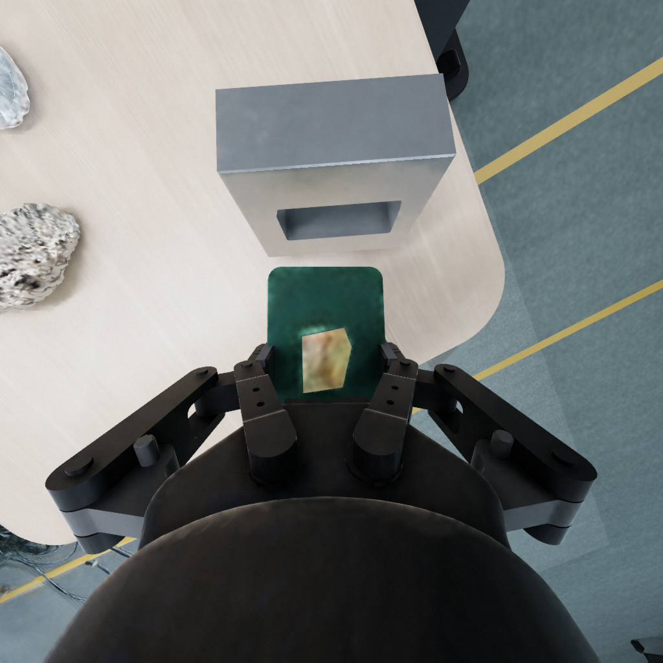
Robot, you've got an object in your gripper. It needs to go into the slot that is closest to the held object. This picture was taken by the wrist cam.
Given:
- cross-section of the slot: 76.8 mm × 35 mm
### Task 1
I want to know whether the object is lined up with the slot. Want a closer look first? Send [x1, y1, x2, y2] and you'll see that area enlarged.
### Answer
[180, 160, 440, 420]
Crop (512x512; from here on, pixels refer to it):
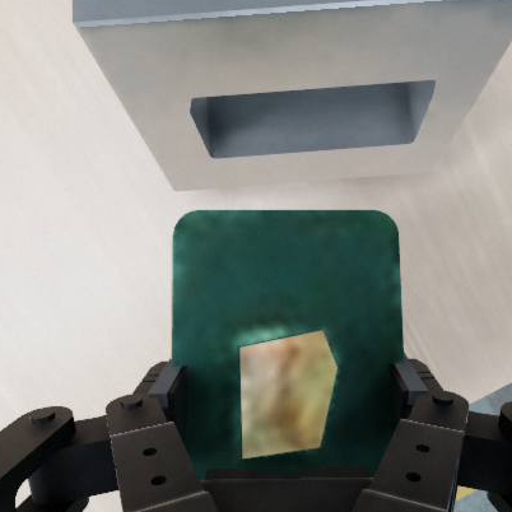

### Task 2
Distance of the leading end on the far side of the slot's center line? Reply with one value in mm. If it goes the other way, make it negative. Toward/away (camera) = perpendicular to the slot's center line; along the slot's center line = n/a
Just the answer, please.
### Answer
5

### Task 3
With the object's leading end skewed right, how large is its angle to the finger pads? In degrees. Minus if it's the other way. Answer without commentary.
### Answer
0

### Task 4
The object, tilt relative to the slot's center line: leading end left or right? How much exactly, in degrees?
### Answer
4° right
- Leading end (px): (285, 222)
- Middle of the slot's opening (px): (312, 123)
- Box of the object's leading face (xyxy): [187, 205, 377, 238]
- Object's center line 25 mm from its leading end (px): (286, 295)
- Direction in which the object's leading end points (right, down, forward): [-0.02, -0.99, 0.13]
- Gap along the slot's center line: 32 mm
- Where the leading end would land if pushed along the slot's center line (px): (278, 135)
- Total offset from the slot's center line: 13 mm
